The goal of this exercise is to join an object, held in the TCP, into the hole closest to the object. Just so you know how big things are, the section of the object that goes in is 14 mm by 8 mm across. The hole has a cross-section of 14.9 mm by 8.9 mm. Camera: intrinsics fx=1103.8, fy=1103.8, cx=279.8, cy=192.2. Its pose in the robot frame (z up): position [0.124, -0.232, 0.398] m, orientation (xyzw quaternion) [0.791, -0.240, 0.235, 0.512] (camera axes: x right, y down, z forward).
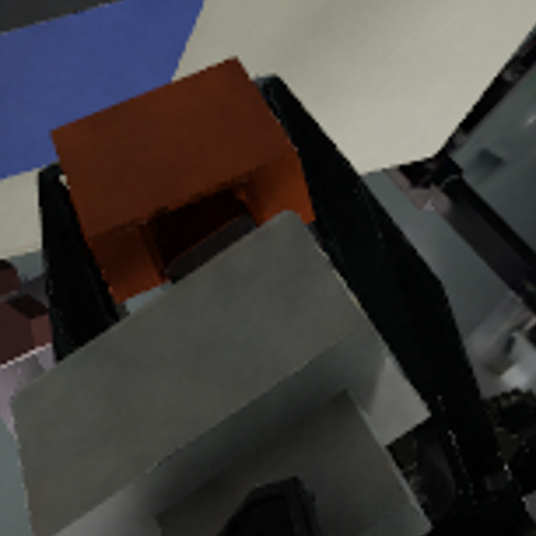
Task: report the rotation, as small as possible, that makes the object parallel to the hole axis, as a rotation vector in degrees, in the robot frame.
[7, -1, 2]
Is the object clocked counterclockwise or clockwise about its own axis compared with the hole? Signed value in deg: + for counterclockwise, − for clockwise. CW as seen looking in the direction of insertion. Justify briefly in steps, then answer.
Across its leading end, its midline runs from [178, 273] to [250, 224]
Matched to the hole, that would run from [173, 266] to [254, 231]
So it's rolled about 14° counterclockwise
Answer: 14
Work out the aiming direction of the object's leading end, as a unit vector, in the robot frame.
[0.16, -0.55, -0.82]
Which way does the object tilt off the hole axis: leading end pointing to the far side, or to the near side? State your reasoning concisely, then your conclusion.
If it were straight, the object would be seen about 42° from end-on
It's seen about 35° from end-on
Its tail end leans 42 - 35 = 7° to the near side, so its leading end points to the far side
Answer: Far side
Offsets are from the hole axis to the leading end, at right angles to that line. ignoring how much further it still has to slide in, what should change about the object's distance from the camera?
make it closer
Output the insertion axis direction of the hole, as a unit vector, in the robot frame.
[0.20, -0.45, -0.87]
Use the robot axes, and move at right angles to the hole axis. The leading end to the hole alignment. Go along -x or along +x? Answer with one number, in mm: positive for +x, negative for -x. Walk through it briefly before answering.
Move right ≈ 0.1 mm, along [0.97, -0.05, 0.25]
Move to the far side ≈ -2.3 mm, along [-0.15, -0.89, 0.42]
x: 0.1 × 0.97 + -2.3 × -0.15 = 0.4 mm
Answer: 0.4
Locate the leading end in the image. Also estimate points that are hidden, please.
[214, 248]
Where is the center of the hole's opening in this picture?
[205, 229]
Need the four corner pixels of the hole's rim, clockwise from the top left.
[142, 225], [248, 181], [266, 232], [164, 274]
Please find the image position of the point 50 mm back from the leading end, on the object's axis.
[333, 491]
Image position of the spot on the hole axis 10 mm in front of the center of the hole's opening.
[225, 272]
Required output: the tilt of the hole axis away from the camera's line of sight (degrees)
41°
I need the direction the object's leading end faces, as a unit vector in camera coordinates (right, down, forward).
[-0.30, -0.47, 0.83]
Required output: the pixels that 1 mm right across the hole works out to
7.0
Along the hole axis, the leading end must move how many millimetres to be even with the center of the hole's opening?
2.1 mm
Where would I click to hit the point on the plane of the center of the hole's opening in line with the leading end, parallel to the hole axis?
[210, 240]
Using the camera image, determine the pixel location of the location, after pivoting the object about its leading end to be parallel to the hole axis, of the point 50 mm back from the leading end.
[339, 527]
